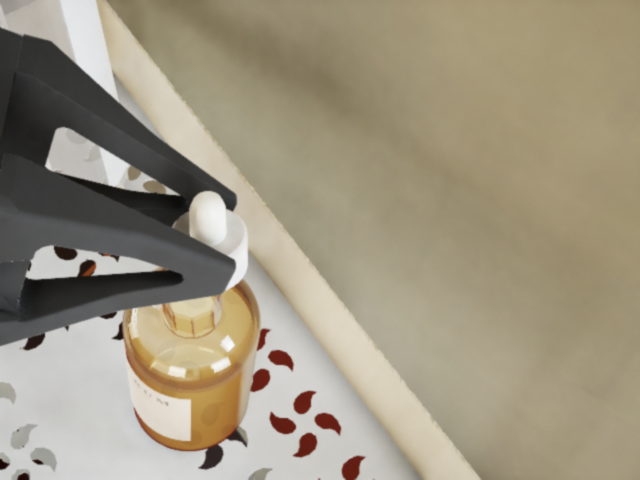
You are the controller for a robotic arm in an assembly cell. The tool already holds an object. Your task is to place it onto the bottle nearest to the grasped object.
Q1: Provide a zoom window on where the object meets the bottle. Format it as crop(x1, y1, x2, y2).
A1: crop(140, 150, 330, 340)
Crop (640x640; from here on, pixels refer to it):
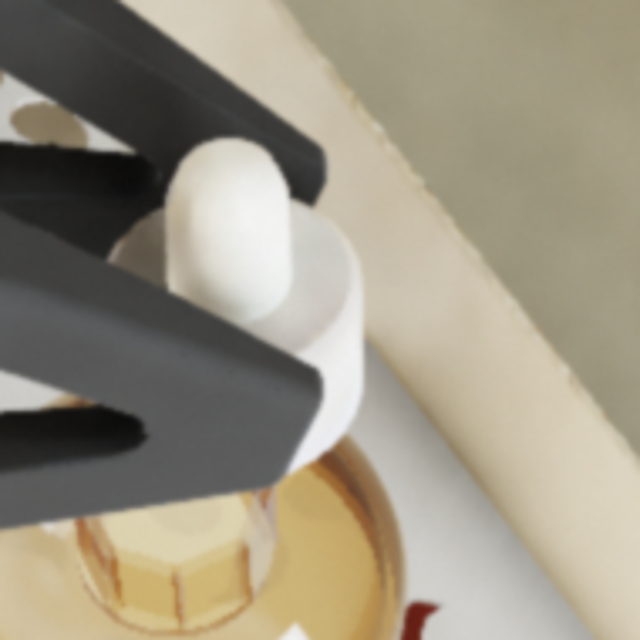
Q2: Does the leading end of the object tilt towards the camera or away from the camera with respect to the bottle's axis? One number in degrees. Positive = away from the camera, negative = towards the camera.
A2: -11
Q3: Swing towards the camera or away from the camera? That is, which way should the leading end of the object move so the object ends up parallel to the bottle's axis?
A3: Away
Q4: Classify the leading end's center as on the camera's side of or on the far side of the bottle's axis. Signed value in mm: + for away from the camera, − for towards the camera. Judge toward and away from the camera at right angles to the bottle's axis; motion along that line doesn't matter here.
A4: -1
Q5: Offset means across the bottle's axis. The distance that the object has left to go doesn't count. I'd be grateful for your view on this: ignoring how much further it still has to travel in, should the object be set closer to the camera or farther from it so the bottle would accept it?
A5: farther
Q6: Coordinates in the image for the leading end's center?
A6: (233, 383)
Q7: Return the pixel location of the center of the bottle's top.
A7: (173, 487)
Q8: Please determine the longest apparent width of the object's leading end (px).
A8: 261 px
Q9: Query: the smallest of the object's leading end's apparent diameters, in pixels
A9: 199 px
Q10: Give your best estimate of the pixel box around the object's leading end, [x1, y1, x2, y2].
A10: [103, 286, 363, 486]
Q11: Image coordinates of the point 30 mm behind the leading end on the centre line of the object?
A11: (209, 167)
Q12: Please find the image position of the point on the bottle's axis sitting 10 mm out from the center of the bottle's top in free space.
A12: (169, 441)
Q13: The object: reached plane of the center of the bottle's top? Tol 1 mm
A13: No
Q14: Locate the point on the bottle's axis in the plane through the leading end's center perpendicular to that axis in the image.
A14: (164, 380)
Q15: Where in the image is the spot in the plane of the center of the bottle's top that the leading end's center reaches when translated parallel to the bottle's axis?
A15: (238, 490)
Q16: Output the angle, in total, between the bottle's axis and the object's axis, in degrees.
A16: 12°
